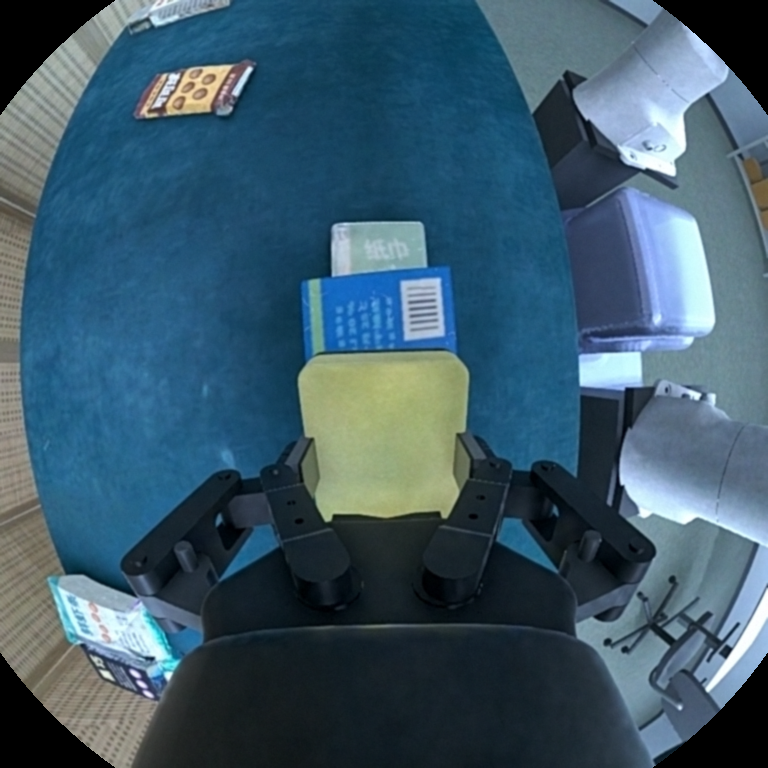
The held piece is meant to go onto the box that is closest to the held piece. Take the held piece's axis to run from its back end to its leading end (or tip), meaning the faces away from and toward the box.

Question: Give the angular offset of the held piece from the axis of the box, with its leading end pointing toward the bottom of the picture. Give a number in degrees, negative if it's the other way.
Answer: -16
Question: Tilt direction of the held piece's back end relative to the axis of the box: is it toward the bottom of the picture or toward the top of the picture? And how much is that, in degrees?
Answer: down, 16°
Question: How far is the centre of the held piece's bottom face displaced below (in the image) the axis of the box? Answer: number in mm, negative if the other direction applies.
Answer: 0.1
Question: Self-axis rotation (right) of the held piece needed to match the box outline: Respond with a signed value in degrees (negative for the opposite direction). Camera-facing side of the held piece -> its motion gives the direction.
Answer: -2
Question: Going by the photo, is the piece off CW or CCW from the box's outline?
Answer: It's off 2° CW.
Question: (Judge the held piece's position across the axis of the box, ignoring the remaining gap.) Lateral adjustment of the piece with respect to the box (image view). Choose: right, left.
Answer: Right
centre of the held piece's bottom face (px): [385, 448]
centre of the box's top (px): [389, 434]
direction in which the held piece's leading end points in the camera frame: [-0.01, -0.32, 0.95]
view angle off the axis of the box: 13°
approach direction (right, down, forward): [-0.10, -0.05, 0.99]
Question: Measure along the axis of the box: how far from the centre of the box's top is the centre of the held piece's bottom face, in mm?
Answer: Unclear from nearly end-on: probably 22 to 45 mm. A side view would help.
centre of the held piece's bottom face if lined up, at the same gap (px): [397, 448]
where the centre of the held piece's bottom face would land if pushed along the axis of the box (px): [379, 434]
